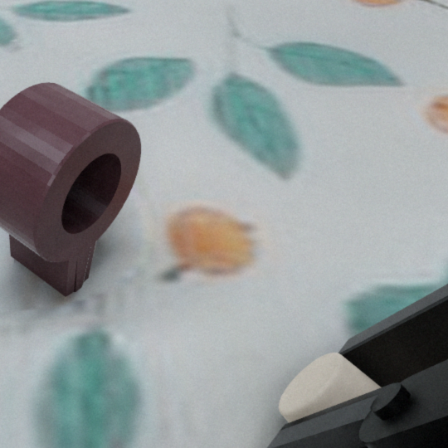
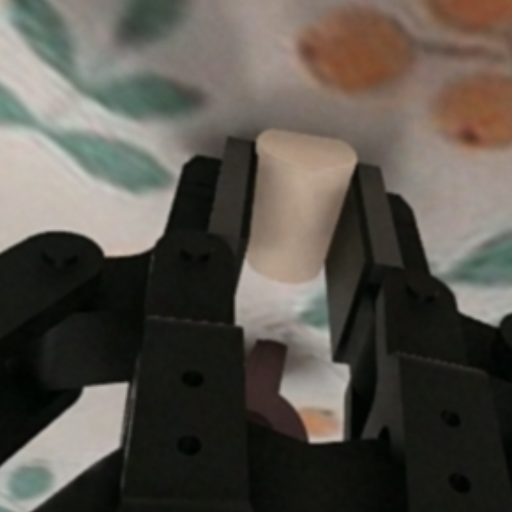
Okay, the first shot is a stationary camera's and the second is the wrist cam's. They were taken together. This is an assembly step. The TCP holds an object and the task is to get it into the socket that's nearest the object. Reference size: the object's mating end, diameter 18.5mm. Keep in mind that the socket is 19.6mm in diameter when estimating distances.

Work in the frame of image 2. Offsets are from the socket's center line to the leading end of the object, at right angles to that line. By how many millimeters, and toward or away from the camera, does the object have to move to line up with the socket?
13.5 mm toward the camera.

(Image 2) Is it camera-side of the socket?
No.

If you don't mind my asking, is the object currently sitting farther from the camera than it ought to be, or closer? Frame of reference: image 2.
farther

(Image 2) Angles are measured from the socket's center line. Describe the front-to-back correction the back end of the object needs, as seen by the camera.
Leaning toward the camera
